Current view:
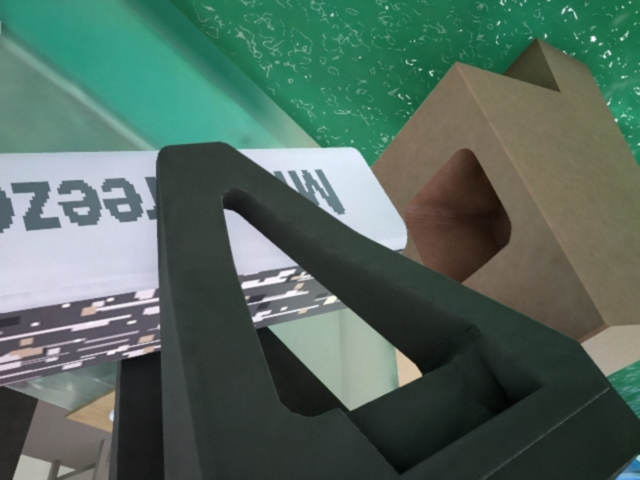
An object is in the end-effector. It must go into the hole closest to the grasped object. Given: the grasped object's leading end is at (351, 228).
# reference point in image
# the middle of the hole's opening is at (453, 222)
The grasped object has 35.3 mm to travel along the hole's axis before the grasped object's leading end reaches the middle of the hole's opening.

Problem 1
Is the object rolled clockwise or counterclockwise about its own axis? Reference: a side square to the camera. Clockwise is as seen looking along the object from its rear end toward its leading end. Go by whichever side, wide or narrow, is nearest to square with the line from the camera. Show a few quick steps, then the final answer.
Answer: Across its leading end, its midline runs from (324, 182) to (381, 280)
Square to the camera, that would run from (343, 166) to (359, 290)
So it's rolled about 34° counterclockwise
Answer: counterclockwise
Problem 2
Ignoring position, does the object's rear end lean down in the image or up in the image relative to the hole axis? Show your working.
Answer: Leading end at (351, 228)
50 mm back along its center line: (155, 253)
If it were straight, that would be at (149, 214)
The difference has a component of 37.5 px down in the image
At about 5.02 px/mm, that's 37.5 / 5.02 = 7.5 mm
Its rear end leans asin(7.5 / 50) = 9° that way, so its leading end points up in the image
Answer: down
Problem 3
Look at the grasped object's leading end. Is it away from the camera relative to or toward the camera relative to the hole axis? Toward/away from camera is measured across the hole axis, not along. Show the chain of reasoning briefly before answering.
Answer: Leading end at (351, 228), hole at (453, 222)
Gap along the axis ≈ 35.3 mm
Pushed straight in, it lands at (453, 236)
Its miss has a component of 1.7 px toward the camera
Scale that way ≈ 2.61 px/mm
Offset = 1.7 / 2.61 = 0.7 mm
Answer: toward
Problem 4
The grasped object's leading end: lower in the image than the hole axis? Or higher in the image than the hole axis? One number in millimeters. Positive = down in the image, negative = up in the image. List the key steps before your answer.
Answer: Leading end at (351, 228), hole at (453, 222)
Gap along the axis ≈ 35.3 mm
Pushed straight in, it lands at (453, 236)
Its miss has a component of 13.8 px down in the image
Scale that way ≈ 3.56 px/mm
Offset = 13.8 / 3.56 = 3.9 mm
Answer: +3.9
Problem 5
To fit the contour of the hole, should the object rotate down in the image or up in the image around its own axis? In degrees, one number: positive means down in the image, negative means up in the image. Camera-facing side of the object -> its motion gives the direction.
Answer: +3
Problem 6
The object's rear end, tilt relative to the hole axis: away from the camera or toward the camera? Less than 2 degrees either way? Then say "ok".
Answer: toward
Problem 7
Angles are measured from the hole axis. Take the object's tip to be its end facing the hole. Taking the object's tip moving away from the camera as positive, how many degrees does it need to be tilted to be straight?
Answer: -4°
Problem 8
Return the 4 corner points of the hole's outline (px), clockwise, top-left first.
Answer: (467, 139), (519, 236), (439, 301), (400, 211)
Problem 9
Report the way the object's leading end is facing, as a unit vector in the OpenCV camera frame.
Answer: [0.81, -0.11, 0.58]
